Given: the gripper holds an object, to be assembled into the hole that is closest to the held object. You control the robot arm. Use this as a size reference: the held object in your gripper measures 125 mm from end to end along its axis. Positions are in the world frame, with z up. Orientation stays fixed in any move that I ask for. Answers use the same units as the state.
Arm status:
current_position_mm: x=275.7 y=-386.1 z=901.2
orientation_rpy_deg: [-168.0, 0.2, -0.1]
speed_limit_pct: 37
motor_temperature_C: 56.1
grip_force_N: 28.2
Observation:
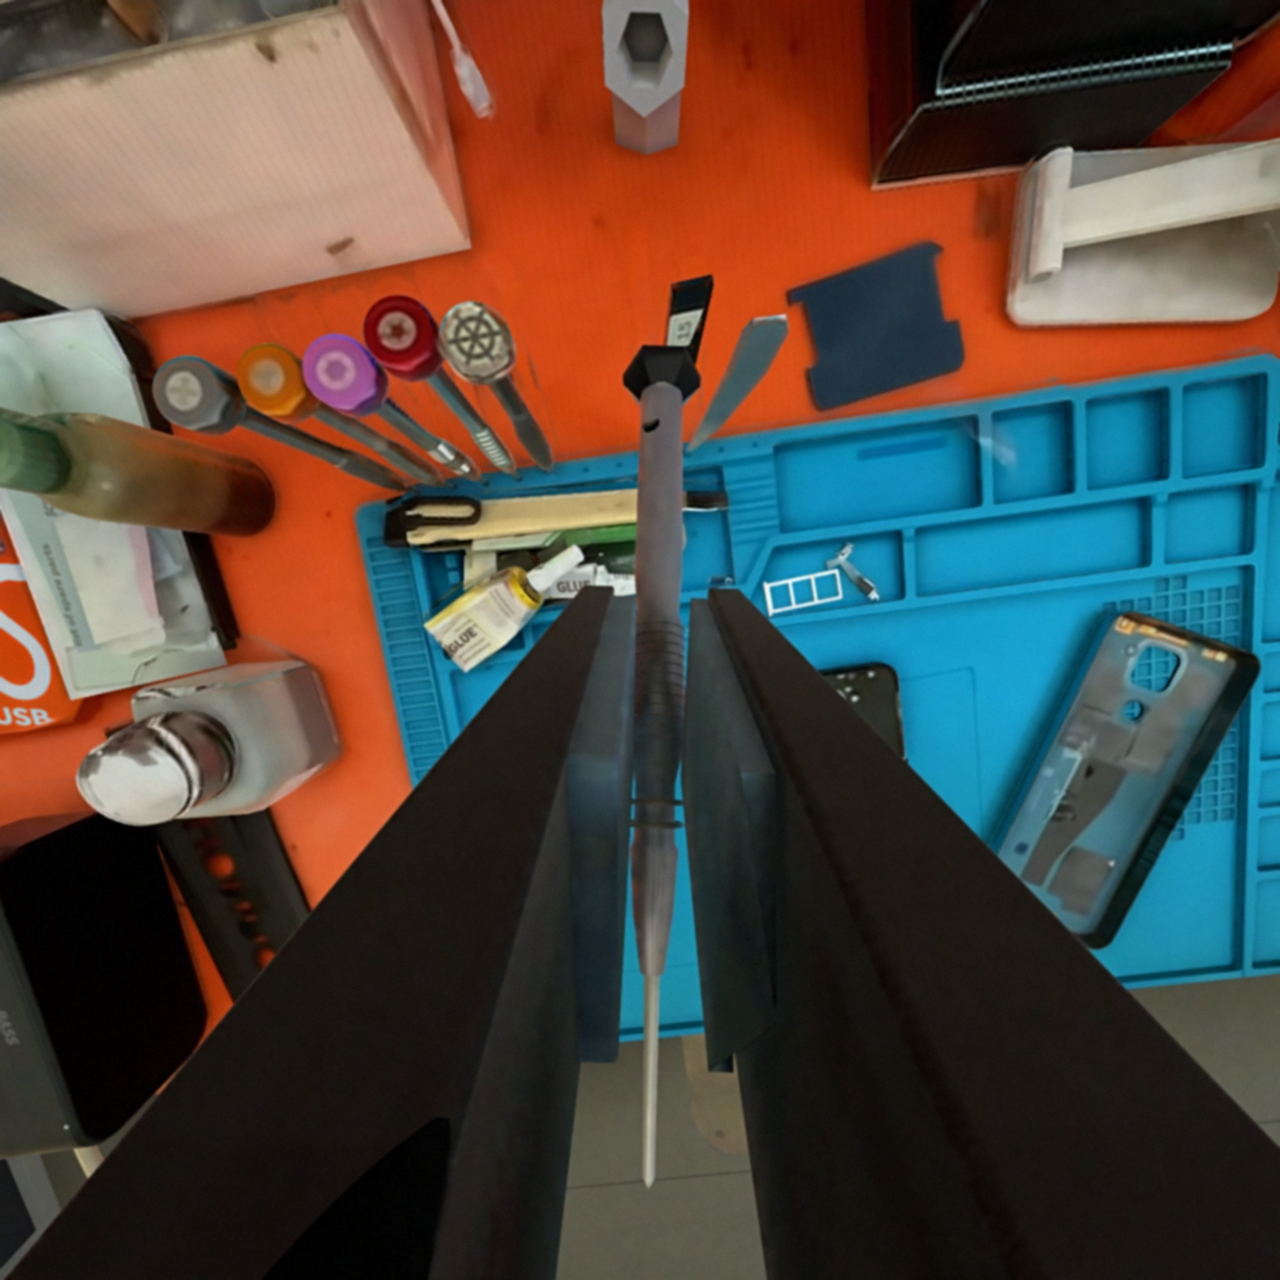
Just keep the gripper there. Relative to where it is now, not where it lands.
x=0.0 y=0.0 z=0.0
